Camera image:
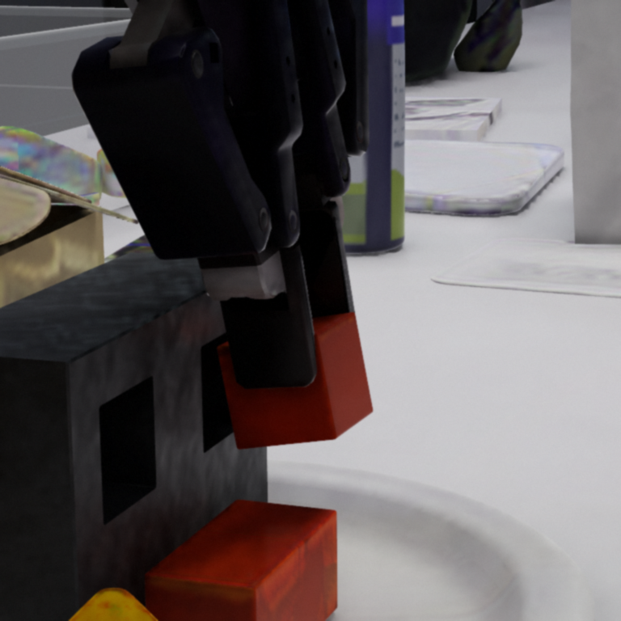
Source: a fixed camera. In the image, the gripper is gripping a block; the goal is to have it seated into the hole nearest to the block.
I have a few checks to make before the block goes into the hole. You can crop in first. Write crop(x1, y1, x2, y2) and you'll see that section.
crop(100, 220, 380, 500)
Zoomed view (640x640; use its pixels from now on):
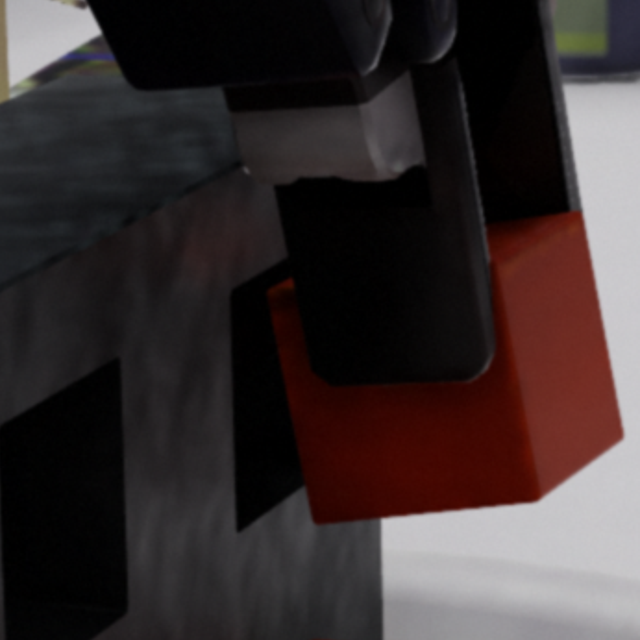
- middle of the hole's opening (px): (282, 381)
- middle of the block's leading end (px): (338, 379)
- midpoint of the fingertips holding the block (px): (461, 323)
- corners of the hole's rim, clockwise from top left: (229, 290), (327, 233), (332, 465), (236, 534)
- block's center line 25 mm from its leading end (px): (534, 356)
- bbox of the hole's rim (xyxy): [229, 233, 332, 534]
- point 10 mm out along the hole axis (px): (361, 387)
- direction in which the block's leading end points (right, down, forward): [-0.91, 0.12, 0.40]
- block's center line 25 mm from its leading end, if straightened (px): (540, 395)
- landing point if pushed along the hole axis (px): (276, 374)

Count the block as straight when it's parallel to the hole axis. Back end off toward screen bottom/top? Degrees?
Toward screen top, 10°

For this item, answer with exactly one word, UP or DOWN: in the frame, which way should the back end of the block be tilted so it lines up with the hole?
DOWN

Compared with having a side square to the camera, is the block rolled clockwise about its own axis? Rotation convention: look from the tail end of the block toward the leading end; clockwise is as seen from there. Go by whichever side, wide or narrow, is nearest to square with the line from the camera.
no

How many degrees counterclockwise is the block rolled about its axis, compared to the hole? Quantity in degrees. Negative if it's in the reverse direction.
-1

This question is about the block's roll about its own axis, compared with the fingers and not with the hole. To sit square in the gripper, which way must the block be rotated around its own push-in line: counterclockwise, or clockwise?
It must be rotated counterclockwise, by 9 degrees.

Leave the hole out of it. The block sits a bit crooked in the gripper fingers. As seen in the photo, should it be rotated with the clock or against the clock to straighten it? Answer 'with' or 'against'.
against

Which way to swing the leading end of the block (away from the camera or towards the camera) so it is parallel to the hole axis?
towards

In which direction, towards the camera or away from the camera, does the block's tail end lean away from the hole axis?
towards

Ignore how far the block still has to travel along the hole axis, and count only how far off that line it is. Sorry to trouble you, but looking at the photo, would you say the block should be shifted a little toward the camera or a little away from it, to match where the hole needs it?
away

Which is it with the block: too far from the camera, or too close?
Too close to the camera, 2 mm.
